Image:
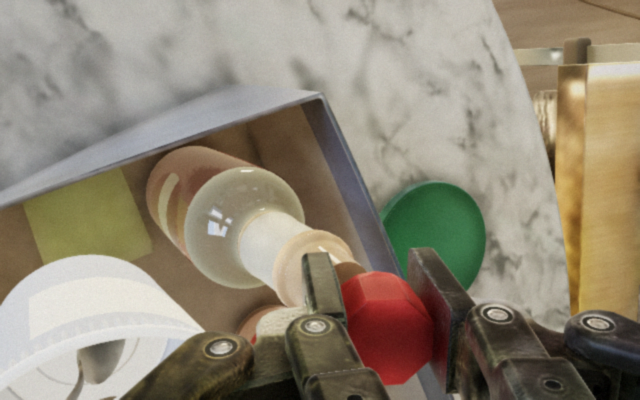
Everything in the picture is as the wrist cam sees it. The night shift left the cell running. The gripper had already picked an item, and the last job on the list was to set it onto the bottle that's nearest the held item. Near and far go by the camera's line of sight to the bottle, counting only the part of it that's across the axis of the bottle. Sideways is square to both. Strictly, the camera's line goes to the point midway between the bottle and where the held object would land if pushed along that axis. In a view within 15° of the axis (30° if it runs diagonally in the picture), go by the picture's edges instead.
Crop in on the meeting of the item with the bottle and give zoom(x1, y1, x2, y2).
zoom(300, 230, 460, 390)
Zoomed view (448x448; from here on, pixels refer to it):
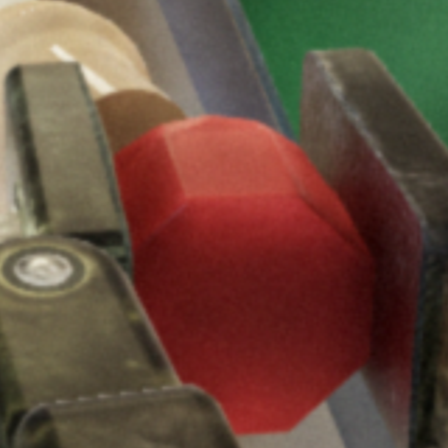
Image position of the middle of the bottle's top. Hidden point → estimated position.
(124, 174)
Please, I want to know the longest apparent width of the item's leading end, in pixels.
256 px
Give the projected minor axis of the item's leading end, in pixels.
226 px
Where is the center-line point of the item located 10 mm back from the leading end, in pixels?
(227, 290)
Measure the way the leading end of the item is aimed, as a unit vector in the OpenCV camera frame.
[-0.11, -0.32, 0.94]
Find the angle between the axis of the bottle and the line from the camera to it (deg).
33 degrees
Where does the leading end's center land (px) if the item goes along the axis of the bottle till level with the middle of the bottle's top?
(124, 180)
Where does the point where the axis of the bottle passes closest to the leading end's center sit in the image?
(205, 228)
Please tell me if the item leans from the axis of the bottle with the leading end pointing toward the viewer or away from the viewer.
Away
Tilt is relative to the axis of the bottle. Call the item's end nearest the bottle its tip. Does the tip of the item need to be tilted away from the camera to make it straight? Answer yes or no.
no
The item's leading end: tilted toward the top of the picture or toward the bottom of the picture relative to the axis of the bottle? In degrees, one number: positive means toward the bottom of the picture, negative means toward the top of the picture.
-18
